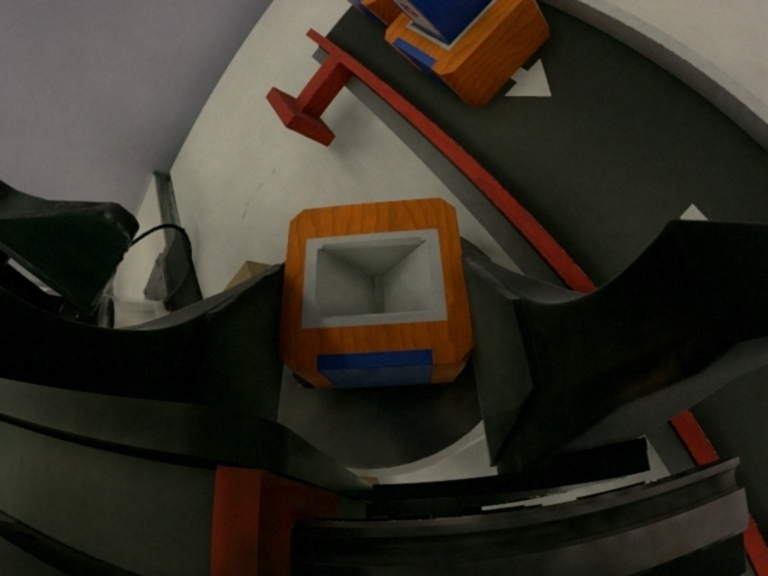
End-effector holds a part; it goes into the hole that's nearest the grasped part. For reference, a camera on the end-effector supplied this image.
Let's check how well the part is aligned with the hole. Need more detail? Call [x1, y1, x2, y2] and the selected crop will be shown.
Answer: [230, 130, 580, 480]
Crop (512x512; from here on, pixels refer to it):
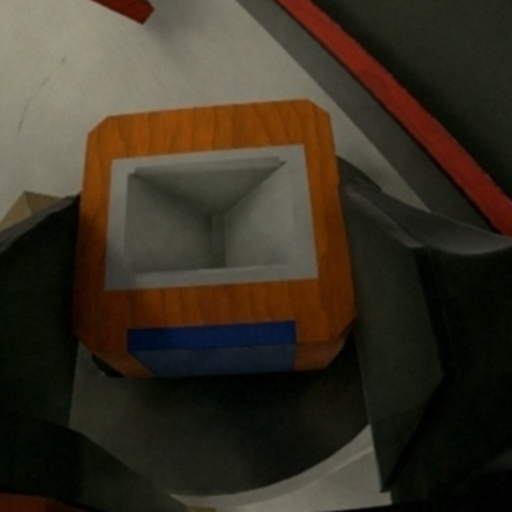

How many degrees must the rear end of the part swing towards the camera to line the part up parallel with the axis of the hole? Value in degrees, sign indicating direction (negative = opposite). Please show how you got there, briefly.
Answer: If it were straight, the part would be seen about 34° from end-on
It's seen about 22° from end-on
Its rear end leans 34 - 22 = 12° closer to the camera, so its leading end points farther from the camera
Answer: -12

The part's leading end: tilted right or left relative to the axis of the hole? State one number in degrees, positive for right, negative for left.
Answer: 0

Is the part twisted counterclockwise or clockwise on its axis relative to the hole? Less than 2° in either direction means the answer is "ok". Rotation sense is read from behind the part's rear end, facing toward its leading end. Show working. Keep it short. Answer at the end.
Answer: Across its leading end, its midline runs from (114, 271) to (332, 257)
Matched to the hole, that would run from (114, 262) to (333, 266)
So it's rolled about 5° counterclockwise
Answer: Counterclockwise

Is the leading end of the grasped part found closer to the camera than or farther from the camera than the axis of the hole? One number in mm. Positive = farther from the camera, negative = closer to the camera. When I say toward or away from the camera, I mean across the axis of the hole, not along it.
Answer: -3.6

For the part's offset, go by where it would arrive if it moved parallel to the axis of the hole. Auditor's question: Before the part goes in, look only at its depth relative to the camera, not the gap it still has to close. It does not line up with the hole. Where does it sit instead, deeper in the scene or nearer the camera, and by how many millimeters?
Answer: Nearer the camera, 3.6 mm
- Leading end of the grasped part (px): (221, 265)
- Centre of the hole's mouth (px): (206, 280)
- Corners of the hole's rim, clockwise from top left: (125, 201), (312, 194), (313, 381), (88, 375)
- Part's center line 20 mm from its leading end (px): (213, 235)
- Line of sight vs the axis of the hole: 33°
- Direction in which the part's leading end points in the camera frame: [0.09, 0.41, 0.91]
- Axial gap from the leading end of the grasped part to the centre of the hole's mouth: 10.6 mm
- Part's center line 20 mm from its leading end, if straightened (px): (208, 222)
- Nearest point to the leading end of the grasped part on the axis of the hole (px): (199, 261)
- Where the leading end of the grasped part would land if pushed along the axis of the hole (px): (227, 284)
